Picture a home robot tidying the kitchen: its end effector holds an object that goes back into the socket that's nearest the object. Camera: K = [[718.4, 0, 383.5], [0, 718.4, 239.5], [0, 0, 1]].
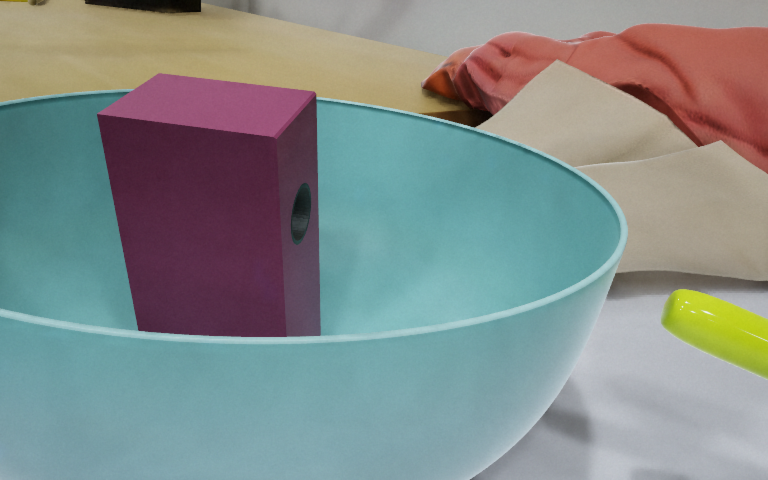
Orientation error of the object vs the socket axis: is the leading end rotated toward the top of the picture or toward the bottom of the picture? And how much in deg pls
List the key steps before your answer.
Leading end at (667, 306)
10 mm back along its center line: (712, 325)
If it were straight, that would be at (717, 314)
The difference has a component of 12.3 px toward the bottom of the picture
At about 4.75 px/mm, that's 12.3 / 4.75 = 2.6 mm
Its tail end leans asin(2.6 / 10) = 15° that way, so its leading end points toward the top of the picture
Answer: Up, 15°
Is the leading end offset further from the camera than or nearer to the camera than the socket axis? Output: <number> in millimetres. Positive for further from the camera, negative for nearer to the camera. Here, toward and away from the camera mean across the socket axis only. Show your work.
Leading end at (667, 306), socket at (301, 213)
Gap along the axis ≈ 84.7 mm
Pushed straight in, it lands at (289, 246)
Its miss has a component of 6.7 px nearer to the camera
Scale that way ≈ 1.26 px/mm
Offset = 6.7 / 1.26 = 5.3 mm
Answer: -5.3
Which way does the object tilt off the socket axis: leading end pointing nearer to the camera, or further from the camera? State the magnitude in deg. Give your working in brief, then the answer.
If it were straight, the object would be seen about 102° from end-on
It's seen about 104° from end-on
Its tail end leans 104 - 102 = 2° further from the camera, so its leading end points nearer to the camera
Answer: Nearer, 2°
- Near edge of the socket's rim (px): (293, 211)
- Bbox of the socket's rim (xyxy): [292, 186, 309, 240]
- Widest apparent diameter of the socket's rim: 55 px
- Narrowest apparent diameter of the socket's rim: 16 px
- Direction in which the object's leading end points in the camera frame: [-0.91, -0.40, 0.13]
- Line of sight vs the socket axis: 73°
